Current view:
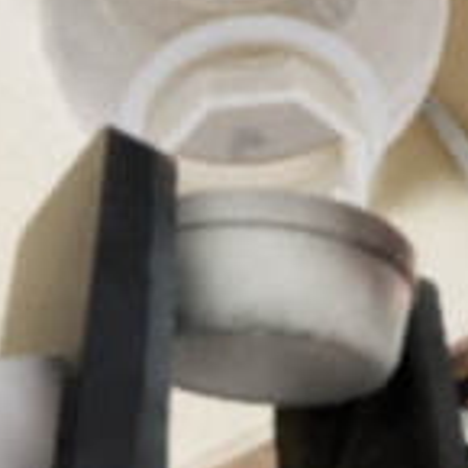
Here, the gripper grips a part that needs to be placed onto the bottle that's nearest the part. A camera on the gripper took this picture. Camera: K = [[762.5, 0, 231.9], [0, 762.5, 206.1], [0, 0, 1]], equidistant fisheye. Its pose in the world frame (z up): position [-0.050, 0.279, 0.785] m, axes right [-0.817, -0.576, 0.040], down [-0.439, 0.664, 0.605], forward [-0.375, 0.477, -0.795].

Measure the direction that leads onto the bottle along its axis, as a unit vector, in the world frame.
[0.00, 0.00, -1.00]
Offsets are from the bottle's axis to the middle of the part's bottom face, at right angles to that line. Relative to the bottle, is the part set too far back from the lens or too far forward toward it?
Too far back from the lens, 3.7 mm.
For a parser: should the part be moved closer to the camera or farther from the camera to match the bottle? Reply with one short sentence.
It should be moved closer to the camera.
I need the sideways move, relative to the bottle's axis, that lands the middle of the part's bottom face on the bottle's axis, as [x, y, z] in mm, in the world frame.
[2.3, -2.9, 0.0]
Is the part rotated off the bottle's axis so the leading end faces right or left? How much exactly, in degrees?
right, 11 deg
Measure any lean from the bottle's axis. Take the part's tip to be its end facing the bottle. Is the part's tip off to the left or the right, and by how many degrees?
The right, 11°
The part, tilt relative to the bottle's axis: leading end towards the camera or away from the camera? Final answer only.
towards
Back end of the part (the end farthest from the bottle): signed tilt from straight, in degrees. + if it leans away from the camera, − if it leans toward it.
22°
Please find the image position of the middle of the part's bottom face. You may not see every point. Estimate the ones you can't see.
(267, 263)
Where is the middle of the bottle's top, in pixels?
(260, 187)
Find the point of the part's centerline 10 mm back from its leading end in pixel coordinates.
(256, 357)
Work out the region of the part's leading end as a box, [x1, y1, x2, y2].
[120, 186, 417, 318]
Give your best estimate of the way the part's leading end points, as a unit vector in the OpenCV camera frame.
[0.11, -0.86, 0.49]
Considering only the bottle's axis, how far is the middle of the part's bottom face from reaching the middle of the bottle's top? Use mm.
7.8 mm
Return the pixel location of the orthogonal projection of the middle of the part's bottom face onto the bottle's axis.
(266, 234)
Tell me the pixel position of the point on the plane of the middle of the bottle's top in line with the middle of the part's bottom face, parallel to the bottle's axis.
(261, 215)
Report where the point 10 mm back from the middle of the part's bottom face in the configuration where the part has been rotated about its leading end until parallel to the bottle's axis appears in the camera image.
(275, 336)
